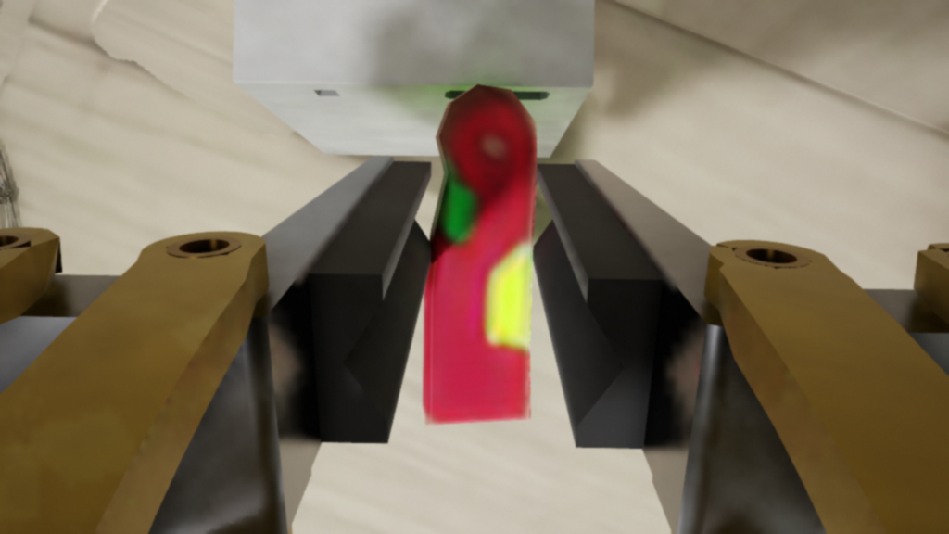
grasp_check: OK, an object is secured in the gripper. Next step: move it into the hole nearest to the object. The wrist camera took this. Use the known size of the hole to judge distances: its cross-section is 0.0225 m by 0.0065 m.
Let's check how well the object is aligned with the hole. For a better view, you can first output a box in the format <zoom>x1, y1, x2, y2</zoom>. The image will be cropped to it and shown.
<zoom>260, 0, 710, 450</zoom>
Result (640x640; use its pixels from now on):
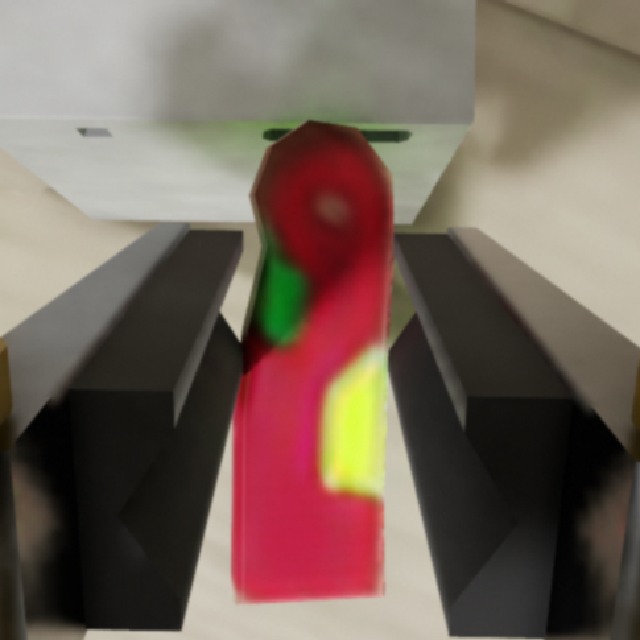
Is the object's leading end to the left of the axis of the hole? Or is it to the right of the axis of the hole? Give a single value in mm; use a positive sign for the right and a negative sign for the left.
-1.6
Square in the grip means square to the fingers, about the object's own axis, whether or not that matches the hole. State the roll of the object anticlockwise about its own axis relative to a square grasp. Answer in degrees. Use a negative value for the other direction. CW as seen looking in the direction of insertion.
-12.9
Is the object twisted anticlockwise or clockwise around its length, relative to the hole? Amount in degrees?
13.0° clockwise
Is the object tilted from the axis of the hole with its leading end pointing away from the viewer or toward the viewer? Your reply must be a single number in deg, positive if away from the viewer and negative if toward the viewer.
-12.5
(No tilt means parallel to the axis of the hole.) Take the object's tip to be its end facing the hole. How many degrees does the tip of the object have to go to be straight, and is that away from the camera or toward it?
12.5°, away from the camera
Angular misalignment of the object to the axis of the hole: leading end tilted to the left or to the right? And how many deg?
1.0° right
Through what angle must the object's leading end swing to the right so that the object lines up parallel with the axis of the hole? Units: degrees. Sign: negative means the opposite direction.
-1.0
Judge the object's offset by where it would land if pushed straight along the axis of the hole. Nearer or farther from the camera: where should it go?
farther
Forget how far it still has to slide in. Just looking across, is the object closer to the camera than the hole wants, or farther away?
closer
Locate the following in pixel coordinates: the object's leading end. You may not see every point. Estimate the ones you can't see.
(325, 121)
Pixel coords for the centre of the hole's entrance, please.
(336, 135)
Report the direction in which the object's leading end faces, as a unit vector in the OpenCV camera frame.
[0.03, -0.98, -0.21]
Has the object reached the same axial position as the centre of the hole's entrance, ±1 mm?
Yes
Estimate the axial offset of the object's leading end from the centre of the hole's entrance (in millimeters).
0.8
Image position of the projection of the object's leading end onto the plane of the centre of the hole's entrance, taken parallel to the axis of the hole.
(325, 115)
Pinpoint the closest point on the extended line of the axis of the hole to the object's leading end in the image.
(336, 141)
